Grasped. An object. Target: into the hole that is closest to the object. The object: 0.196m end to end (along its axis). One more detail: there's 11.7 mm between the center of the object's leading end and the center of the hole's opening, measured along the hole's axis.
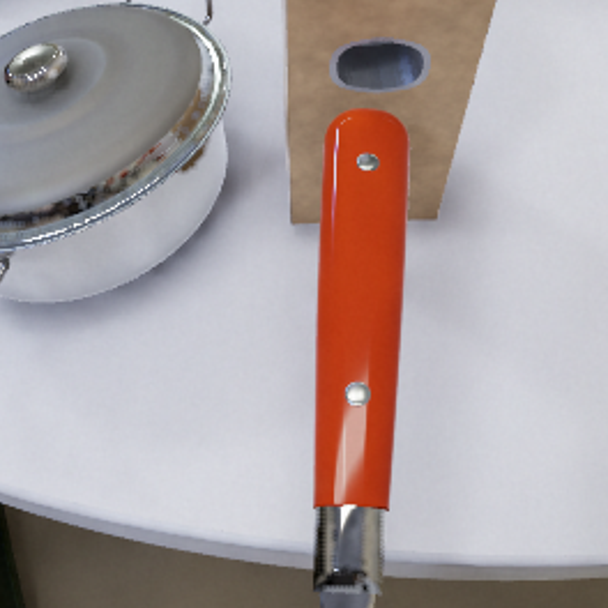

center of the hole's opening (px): (380, 66)
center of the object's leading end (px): (368, 114)
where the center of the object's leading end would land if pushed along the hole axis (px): (362, 81)
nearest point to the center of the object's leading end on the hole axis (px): (386, 99)
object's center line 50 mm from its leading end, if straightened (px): (396, 301)

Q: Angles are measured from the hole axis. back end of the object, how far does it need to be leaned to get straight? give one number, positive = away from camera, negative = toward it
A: -5°

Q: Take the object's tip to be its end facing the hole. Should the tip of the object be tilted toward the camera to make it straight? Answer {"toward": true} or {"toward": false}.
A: {"toward": false}

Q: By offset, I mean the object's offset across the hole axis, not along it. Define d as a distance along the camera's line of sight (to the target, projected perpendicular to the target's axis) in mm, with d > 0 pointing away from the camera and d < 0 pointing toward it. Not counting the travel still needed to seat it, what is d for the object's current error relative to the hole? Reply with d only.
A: 4

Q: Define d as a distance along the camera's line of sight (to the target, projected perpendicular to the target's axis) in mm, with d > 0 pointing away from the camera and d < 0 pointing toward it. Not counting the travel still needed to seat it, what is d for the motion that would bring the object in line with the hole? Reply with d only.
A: -4
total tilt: 10 deg
